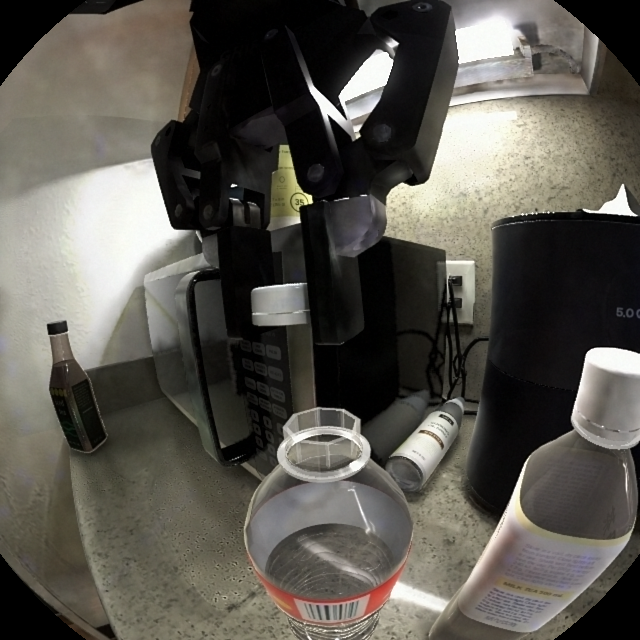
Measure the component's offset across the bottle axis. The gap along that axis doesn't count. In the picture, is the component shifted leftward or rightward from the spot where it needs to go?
It's shifted leftward.

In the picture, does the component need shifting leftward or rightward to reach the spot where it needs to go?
It needs shifting rightward.

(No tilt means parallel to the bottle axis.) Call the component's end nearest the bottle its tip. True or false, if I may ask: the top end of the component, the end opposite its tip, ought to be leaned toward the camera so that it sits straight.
True

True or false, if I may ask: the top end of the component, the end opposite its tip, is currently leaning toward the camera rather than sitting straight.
False

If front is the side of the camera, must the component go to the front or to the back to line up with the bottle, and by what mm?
To the front, 17.1 mm.

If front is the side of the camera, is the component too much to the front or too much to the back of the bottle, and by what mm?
Too much to the back, 17.1 mm.

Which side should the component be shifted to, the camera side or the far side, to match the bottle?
The camera side, 17.1 mm.
